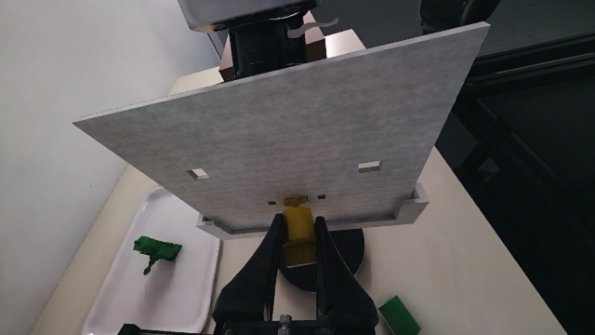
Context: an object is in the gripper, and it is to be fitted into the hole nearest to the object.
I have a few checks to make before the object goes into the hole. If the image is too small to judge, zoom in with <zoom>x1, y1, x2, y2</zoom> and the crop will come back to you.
<zoom>240, 170, 360, 290</zoom>
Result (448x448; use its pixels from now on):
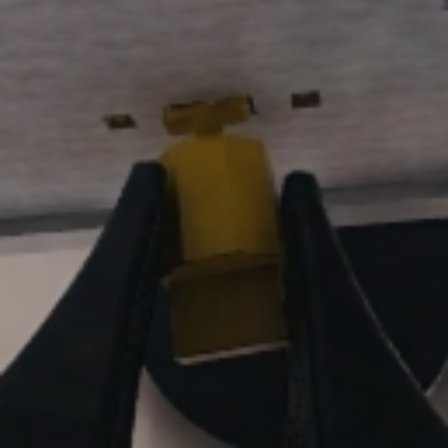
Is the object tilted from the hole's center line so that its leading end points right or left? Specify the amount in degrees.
left, 6°
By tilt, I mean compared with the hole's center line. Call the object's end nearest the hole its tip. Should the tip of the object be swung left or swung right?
It should be swung right.
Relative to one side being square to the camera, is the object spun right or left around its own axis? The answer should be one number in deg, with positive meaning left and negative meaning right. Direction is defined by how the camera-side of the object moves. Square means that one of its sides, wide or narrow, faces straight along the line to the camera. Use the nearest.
11
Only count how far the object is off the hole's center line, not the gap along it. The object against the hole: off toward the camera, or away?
toward the camera
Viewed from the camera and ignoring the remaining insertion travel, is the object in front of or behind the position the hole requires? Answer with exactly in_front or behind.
in_front
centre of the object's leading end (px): [205, 107]
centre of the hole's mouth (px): [210, 111]
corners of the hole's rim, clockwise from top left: [162, 107], [250, 97], [257, 114], [171, 124]
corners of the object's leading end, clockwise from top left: [160, 109], [244, 91], [250, 105], [169, 123]
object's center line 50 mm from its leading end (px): [232, 337]
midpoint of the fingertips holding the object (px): [221, 199]
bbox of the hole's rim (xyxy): [162, 97, 257, 124]
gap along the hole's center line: 2 mm
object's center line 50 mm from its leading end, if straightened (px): [206, 339]
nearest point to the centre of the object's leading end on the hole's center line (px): [210, 119]
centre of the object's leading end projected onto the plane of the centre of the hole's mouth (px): [205, 99]
